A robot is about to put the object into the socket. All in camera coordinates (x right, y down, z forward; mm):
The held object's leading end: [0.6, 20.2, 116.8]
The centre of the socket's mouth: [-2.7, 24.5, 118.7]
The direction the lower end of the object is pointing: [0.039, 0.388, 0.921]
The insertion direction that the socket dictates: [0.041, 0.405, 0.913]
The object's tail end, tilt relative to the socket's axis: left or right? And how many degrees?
0°
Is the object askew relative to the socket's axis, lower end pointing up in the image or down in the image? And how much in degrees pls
up, 1°
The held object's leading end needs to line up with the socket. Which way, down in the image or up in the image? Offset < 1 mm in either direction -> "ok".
down
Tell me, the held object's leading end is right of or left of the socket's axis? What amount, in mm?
right, 4 mm
